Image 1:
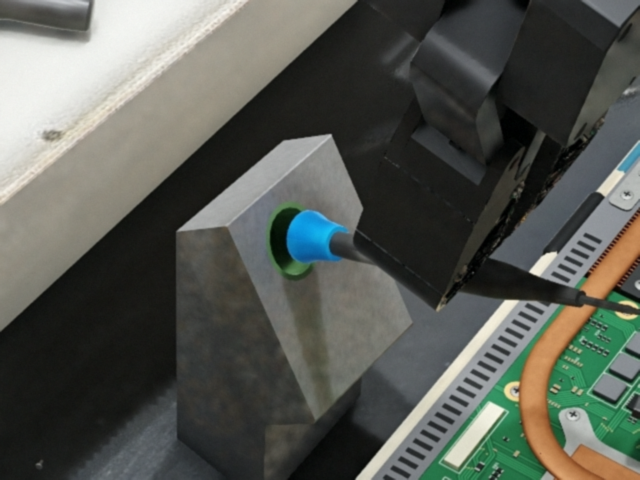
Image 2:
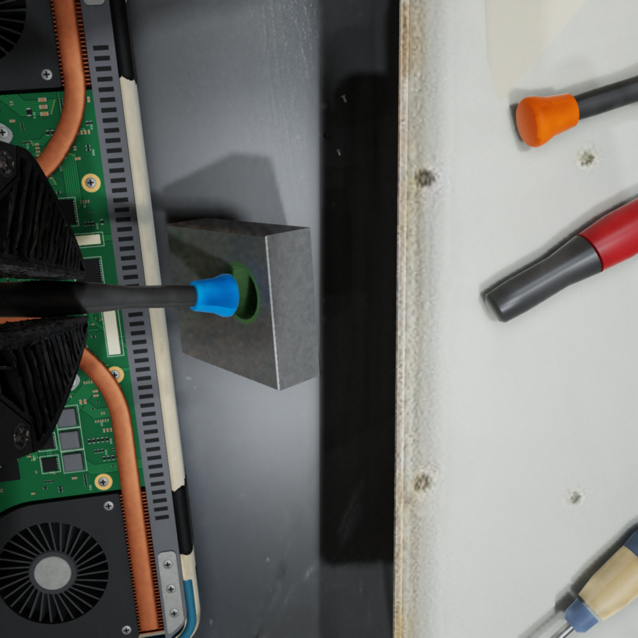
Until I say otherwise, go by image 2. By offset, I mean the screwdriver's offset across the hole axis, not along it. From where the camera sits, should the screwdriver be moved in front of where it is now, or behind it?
behind

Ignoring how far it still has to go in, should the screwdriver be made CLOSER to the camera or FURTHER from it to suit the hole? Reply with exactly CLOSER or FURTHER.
FURTHER

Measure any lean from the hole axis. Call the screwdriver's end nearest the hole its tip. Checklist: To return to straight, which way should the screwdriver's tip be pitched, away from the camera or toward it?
The tip should be pitched 8° away from the camera.

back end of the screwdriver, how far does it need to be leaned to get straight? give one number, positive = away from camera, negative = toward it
-8°

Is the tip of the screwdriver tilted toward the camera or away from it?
toward

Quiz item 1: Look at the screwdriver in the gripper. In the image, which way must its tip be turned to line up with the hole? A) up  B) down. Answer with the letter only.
A

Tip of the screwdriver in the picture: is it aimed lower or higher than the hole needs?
lower

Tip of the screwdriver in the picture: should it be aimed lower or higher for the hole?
higher
